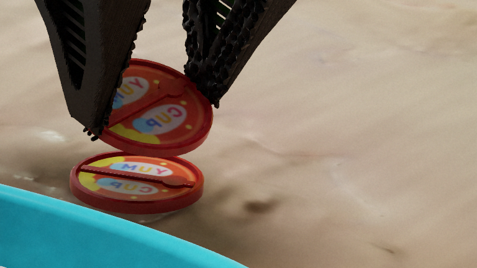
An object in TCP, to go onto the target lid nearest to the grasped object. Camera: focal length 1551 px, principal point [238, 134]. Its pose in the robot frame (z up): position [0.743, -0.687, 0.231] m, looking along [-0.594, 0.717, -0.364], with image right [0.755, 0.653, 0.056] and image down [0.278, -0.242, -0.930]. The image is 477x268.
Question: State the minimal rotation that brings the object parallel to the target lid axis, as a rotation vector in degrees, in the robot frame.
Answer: [-5, -20, 0]

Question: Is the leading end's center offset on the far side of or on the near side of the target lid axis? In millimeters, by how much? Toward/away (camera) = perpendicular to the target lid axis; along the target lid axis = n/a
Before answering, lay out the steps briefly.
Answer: Leading end at [142, 110], target lid at [137, 174]
Gap along the axis ≈ 31.6 mm
Pushed straight on, it lands at [139, 191]
Its miss has a component of 17.0 px to the near side
Scale that way ≈ 1.08 px/mm
Offset = 17.0 / 1.08 = 15.7 mm
Answer: near side, 15.7 mm

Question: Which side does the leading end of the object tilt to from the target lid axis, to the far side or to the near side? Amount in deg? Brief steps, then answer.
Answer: Leading end at [142, 110]
10 mm back along its center line: [148, 88]
If it were straight, that would be at [143, 83]
The difference has a component of 2.9 px to the near side
At about 0.96 px/mm, that's 2.9 / 0.96 = 3.0 mm
Its rear end leans asin(3.0 / 10) = 17° that way, so its leading end points to the far side
Answer: far side, 17°

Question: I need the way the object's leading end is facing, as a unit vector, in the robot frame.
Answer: [-0.35, 0.09, -0.93]

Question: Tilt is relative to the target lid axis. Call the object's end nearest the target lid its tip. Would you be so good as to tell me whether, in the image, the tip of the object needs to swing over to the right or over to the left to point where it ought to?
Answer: It needs to swing 11° over to the right.
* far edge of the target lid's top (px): [138, 149]
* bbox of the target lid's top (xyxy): [70, 149, 204, 201]
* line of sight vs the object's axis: 52°
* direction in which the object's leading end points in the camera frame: [-0.26, 0.75, 0.61]
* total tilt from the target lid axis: 21°
